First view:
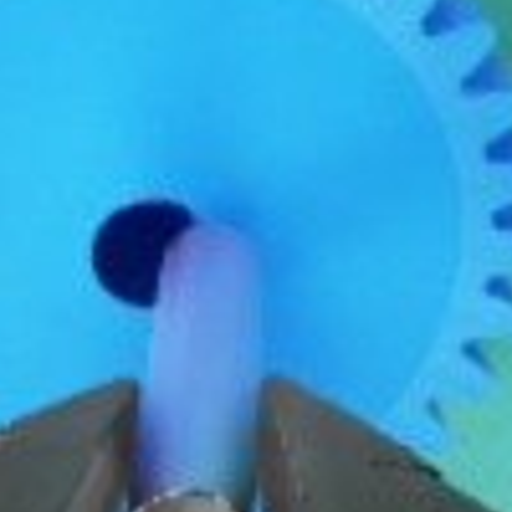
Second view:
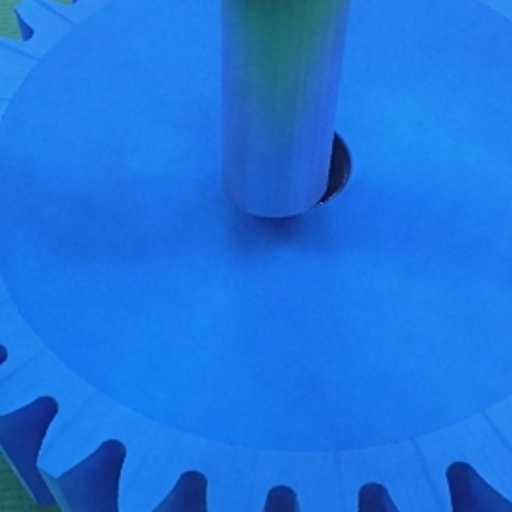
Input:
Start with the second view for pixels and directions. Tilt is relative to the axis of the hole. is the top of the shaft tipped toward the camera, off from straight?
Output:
no

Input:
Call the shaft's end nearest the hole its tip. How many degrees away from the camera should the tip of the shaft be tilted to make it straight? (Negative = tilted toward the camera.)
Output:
8°

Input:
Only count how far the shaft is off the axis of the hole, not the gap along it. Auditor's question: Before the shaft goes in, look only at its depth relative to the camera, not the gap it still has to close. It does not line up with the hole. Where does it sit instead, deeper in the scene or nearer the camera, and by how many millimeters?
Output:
Nearer the camera, 7 mm

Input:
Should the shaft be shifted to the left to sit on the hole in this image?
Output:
No

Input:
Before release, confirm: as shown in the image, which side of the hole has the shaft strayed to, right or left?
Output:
Left

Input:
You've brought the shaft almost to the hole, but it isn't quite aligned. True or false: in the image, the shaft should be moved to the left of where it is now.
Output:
False
